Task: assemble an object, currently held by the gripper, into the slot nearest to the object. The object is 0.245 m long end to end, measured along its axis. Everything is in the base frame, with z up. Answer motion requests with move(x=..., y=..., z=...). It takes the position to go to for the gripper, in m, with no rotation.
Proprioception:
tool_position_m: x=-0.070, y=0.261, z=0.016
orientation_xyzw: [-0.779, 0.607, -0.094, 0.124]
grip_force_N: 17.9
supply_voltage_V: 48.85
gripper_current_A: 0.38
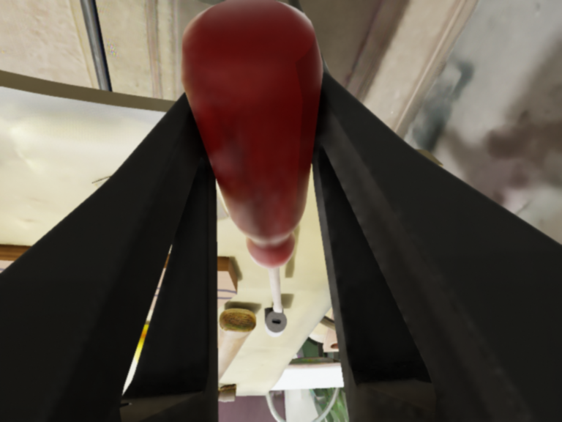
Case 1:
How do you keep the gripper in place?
move(x=-0.070, y=0.261, z=0.016)
